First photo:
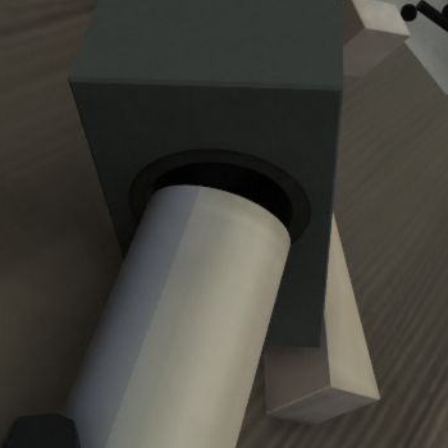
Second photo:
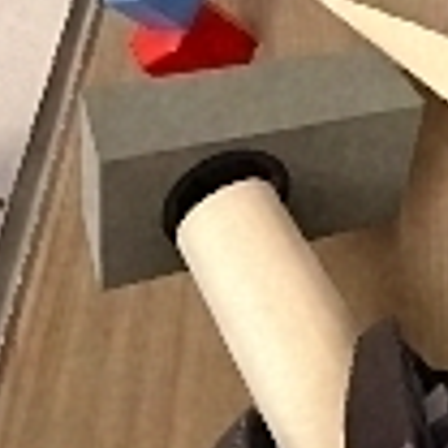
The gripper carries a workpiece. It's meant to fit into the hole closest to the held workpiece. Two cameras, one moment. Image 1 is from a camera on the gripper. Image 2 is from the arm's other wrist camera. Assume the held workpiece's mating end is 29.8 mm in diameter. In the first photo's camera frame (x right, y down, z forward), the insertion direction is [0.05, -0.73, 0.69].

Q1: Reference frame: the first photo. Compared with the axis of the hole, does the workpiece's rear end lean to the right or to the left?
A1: Left
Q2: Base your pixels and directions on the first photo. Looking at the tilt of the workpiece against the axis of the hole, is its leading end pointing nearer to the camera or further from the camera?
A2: Nearer
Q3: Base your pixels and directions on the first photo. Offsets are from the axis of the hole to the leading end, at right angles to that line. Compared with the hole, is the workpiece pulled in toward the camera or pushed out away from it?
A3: Pulled in
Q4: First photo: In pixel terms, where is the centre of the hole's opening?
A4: (219,210)
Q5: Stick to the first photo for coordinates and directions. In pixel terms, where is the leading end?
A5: (220,221)
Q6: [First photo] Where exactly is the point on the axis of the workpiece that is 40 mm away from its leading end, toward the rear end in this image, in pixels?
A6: (149,426)
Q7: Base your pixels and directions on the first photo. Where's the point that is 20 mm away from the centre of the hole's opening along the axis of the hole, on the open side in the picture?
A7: (207,294)
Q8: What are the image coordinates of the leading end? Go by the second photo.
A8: (225,214)
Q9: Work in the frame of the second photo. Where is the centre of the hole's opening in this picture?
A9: (228,202)
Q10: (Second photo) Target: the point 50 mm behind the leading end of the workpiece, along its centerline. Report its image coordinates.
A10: (321,387)
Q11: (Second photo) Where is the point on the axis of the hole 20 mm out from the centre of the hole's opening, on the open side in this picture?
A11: (252,257)
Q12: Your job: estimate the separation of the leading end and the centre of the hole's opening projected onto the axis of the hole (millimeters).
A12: 4.6 mm
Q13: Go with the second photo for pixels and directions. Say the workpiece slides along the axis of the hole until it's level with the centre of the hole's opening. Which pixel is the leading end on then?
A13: (220,202)
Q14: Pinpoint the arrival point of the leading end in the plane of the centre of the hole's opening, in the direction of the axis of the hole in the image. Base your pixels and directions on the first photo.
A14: (223,203)
